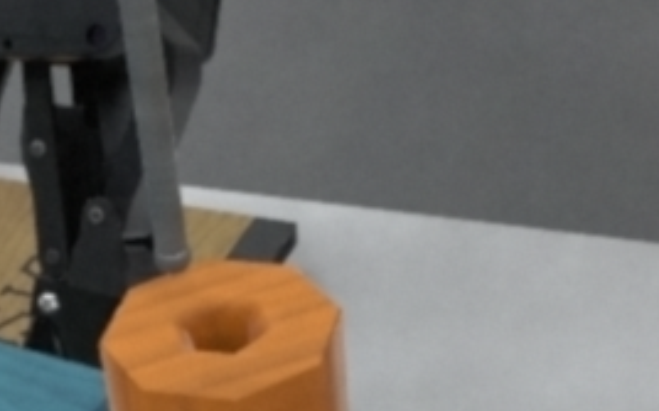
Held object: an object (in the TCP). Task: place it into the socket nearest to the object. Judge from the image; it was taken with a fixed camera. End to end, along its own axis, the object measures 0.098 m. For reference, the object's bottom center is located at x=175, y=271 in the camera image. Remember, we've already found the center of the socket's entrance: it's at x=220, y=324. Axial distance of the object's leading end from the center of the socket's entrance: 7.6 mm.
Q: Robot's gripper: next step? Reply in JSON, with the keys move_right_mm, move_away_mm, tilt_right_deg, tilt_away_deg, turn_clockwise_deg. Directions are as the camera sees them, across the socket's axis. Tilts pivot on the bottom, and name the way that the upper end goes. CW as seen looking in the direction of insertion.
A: {"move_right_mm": 3.6, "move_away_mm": 1.3, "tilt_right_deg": 1, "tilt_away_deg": 0, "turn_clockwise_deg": 0}
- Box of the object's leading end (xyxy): [157, 260, 194, 282]
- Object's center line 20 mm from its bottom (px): x=148, y=81
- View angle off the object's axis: 56°
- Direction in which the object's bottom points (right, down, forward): [0.12, 0.78, 0.62]
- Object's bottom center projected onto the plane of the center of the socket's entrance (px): x=184, y=336
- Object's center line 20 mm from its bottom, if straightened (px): x=150, y=80
